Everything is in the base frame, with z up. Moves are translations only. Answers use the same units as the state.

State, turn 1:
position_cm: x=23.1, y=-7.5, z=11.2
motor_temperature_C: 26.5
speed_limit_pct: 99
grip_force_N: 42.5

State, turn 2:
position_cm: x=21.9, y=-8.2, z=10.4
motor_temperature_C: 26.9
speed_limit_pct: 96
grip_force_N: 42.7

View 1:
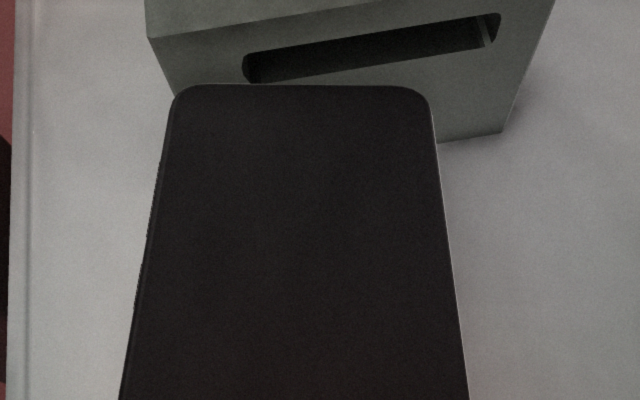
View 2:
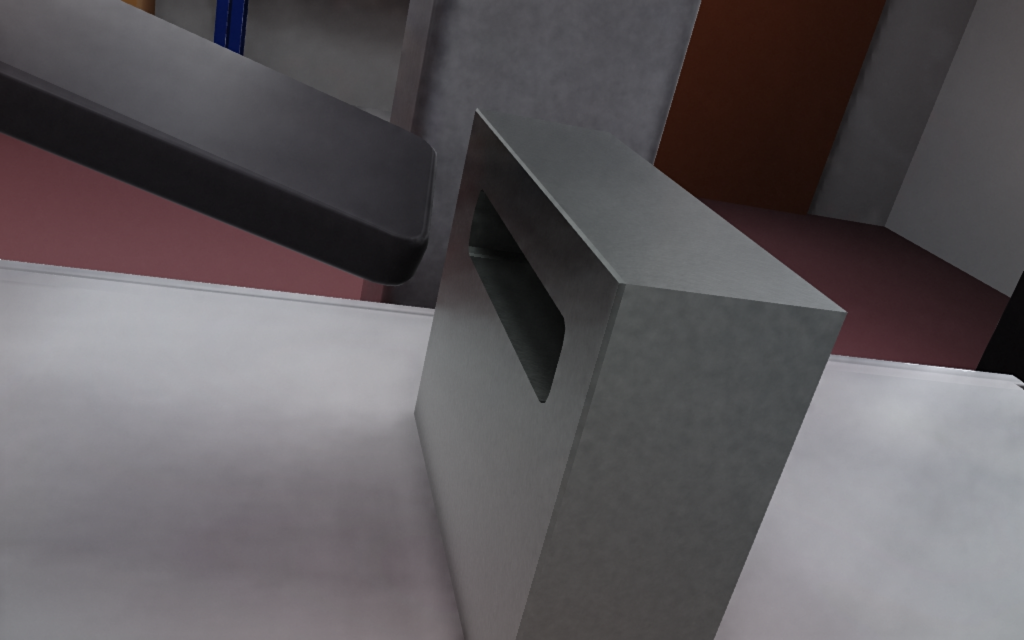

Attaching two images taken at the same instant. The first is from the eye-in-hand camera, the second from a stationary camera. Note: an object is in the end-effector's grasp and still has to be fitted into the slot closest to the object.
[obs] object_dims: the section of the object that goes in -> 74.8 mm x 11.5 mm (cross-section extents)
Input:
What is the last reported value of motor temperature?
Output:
26.9 C
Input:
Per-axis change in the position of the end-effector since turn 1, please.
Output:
x=-1.2, y=-0.7, z=-0.8
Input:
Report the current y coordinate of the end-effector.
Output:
-8.2
